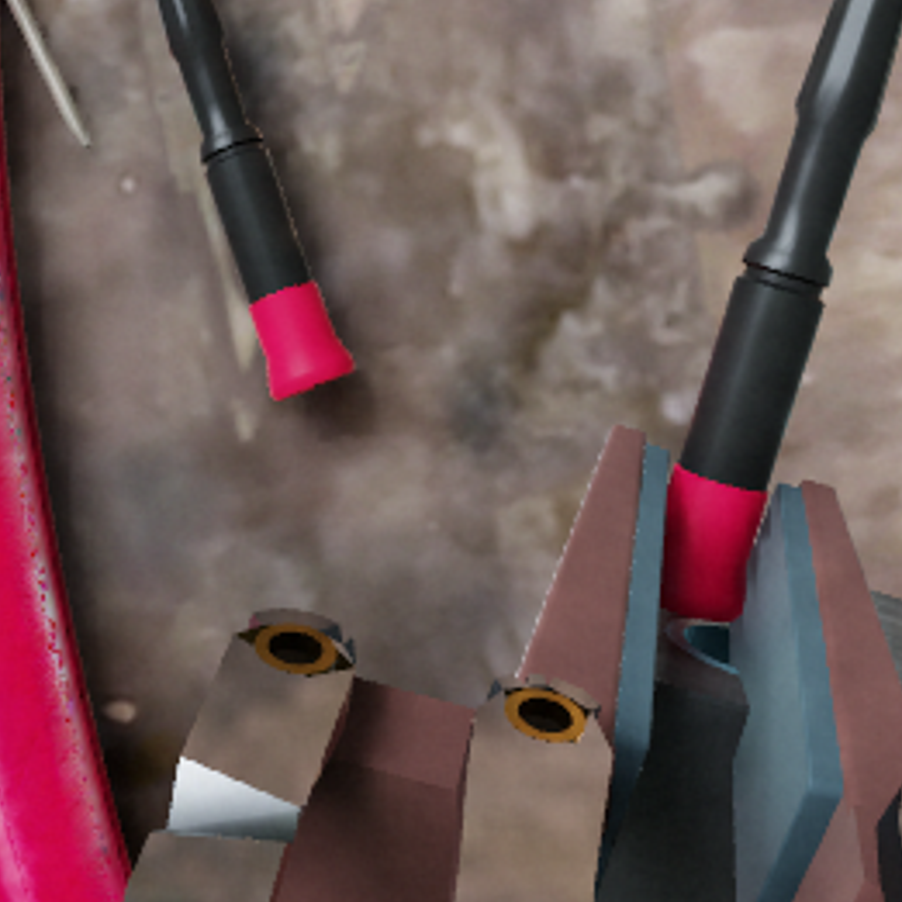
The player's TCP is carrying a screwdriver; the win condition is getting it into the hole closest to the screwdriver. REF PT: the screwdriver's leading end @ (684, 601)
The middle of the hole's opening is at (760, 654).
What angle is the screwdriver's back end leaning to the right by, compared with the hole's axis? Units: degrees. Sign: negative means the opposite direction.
1
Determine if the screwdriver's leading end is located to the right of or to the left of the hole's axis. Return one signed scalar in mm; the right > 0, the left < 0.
-11
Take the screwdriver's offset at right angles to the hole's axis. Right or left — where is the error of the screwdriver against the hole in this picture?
Left
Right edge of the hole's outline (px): (837, 677)
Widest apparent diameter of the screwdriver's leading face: 120 px
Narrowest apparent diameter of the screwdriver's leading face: 29 px
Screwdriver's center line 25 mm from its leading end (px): (745, 403)
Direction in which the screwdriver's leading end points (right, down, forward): [-0.29, 0.93, 0.23]
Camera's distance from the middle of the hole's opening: 15.8 cm
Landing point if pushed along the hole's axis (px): (676, 629)
